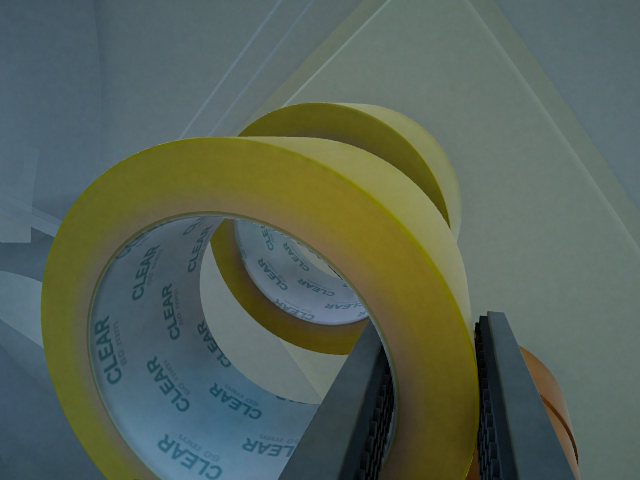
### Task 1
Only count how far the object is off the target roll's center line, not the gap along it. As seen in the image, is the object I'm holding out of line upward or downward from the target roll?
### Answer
downward
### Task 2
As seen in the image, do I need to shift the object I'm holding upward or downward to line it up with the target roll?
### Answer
upward
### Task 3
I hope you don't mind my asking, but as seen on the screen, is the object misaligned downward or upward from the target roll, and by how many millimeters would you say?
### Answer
Downward, 13 mm
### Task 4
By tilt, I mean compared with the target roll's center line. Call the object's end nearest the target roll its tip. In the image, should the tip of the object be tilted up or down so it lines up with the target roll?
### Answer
up
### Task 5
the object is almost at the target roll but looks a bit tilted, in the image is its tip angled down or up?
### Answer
its tip is angled down.
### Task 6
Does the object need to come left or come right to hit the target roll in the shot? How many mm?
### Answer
Left, 8 mm
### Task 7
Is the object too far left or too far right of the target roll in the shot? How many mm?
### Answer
Right, 8 mm
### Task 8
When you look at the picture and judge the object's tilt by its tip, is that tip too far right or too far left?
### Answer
The tip is too far left.
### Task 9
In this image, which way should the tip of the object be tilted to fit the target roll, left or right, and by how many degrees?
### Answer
Right, 5 degrees
